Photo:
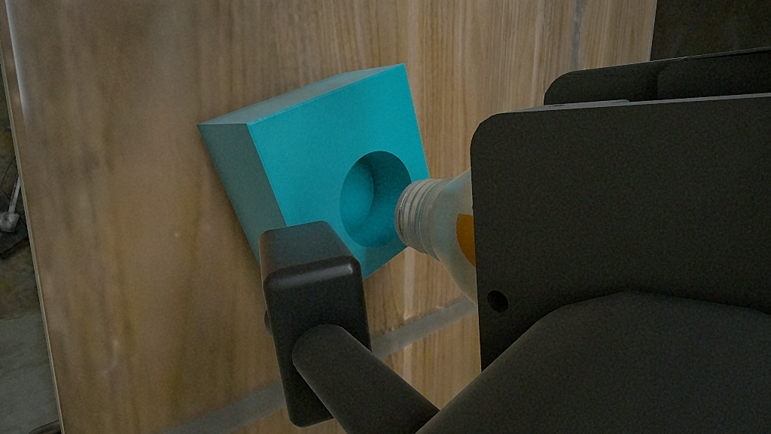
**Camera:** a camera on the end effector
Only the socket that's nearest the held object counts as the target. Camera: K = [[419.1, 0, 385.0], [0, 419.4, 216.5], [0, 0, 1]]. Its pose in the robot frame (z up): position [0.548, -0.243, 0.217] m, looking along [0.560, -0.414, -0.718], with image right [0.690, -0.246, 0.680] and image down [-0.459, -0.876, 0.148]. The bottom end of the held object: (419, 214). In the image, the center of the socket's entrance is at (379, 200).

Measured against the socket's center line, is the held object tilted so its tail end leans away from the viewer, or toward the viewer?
Toward
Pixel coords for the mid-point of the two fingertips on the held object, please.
(767, 251)
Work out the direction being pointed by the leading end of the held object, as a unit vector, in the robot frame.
[0.03, -0.03, -1.00]
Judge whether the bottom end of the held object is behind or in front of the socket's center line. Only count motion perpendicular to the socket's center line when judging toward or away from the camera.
Behind
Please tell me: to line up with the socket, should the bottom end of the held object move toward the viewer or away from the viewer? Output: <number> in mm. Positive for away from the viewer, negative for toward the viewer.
-3.5
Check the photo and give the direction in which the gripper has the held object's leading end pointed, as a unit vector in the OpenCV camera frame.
[-0.65, -0.14, 0.74]
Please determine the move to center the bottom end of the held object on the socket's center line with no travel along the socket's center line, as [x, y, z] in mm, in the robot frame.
[-1.1, 4.5, 0.0]
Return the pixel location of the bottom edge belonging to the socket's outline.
(370, 248)
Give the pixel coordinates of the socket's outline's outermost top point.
(388, 152)
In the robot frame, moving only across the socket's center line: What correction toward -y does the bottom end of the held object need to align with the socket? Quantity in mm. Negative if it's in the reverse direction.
-4.5
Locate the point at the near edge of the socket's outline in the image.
(340, 192)
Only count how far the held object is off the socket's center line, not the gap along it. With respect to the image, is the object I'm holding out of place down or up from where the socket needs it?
down
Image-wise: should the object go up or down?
Up
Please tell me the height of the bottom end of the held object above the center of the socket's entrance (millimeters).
26.0 mm
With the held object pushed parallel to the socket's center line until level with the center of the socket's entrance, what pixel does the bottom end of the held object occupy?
(382, 207)
